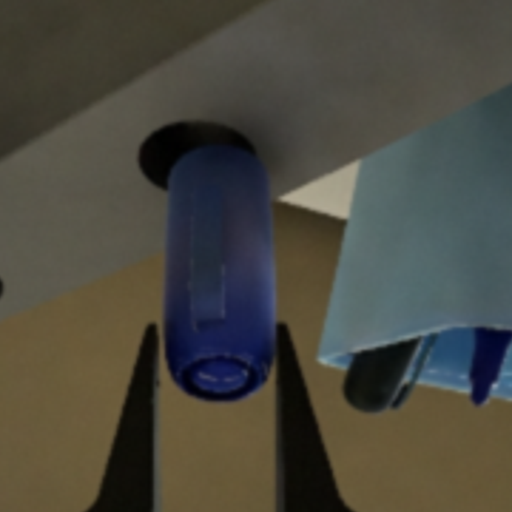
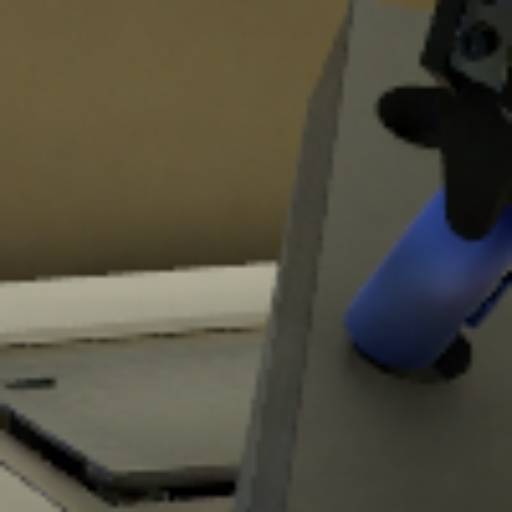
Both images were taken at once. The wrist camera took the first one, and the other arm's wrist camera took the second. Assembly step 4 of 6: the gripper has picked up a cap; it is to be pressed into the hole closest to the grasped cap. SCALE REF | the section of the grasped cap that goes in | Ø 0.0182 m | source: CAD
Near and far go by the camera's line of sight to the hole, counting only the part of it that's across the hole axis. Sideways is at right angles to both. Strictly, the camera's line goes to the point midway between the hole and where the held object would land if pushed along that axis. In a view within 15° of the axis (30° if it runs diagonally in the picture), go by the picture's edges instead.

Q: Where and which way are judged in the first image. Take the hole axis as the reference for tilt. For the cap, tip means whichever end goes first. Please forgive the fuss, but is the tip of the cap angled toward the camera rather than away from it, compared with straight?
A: No
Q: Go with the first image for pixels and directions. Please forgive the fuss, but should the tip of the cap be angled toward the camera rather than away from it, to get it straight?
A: Yes
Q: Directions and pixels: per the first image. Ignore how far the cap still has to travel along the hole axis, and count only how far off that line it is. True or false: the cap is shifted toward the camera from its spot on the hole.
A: False
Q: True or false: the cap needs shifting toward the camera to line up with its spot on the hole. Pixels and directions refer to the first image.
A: True
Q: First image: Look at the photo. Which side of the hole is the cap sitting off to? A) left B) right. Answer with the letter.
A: B
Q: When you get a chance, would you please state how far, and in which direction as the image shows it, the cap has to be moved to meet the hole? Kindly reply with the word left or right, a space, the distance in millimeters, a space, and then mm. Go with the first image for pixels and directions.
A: left 4.0 mm
